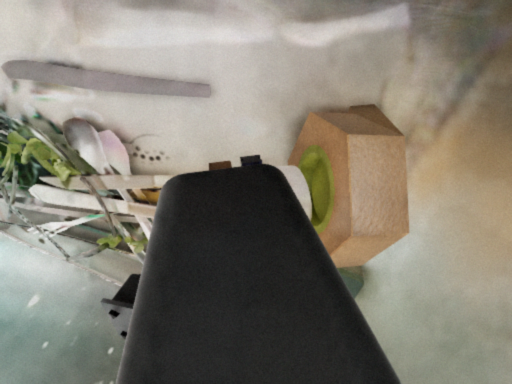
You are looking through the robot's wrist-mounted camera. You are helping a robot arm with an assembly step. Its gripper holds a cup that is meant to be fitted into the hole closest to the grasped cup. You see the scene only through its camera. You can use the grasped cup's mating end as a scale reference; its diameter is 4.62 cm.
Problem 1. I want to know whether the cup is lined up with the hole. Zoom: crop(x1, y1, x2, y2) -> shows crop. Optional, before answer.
crop(210, 110, 390, 290)
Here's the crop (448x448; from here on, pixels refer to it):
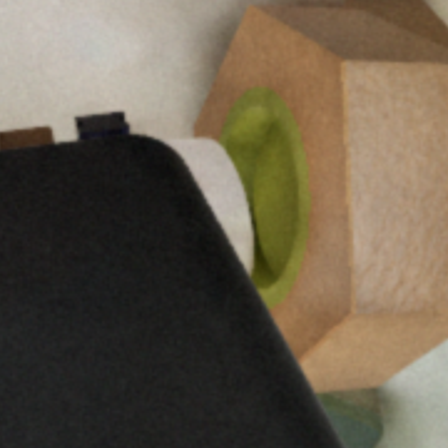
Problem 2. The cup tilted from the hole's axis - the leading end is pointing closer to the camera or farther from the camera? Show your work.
Leading end at (220, 215)
10 mm back along its center line: (186, 222)
If it were straight, that would be at (186, 216)
The difference has a component of 0.4 px farther from the camera
At about 1.23 px/mm, that's 0.4 / 1.23 = 0.3 mm
Its rear end leans asin(0.3 / 10) = 2° that way, so its leading end points closer to the camera
=> closer
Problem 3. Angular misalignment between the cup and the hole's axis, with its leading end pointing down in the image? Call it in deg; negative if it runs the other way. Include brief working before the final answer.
Leading end at (220, 215)
10 mm back along its center line: (186, 222)
If it were straight, that would be at (186, 216)
The difference has a component of 6.4 px down in the image
At about 3.64 px/mm, that's 6.4 / 3.64 = 1.8 mm
Its rear end leans asin(1.8 / 10) = 10° that way, so its leading end points up in the image
=> -10
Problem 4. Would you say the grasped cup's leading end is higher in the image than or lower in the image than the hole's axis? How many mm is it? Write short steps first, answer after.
Leading end at (220, 215), hole at (254, 198)
Gap along the axis ≈ 9.1 mm
Pushed straight in, it lands at (251, 214)
Its miss has a component of 16.2 px down in the image
Scale that way ≈ 3.58 px/mm
Offset = 16.2 / 3.58 = 4.5 mm
=> lower, 4.5 mm
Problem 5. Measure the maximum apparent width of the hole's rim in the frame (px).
183 px
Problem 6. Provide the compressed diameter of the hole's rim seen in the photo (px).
79 px
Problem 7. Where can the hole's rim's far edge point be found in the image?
(219, 200)
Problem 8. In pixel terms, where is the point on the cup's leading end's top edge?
(205, 137)
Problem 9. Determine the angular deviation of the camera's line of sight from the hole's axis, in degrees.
65 deg
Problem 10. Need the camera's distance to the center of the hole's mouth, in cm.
20.6 cm
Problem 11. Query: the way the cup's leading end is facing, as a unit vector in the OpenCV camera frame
[0.96, -0.19, 0.21]
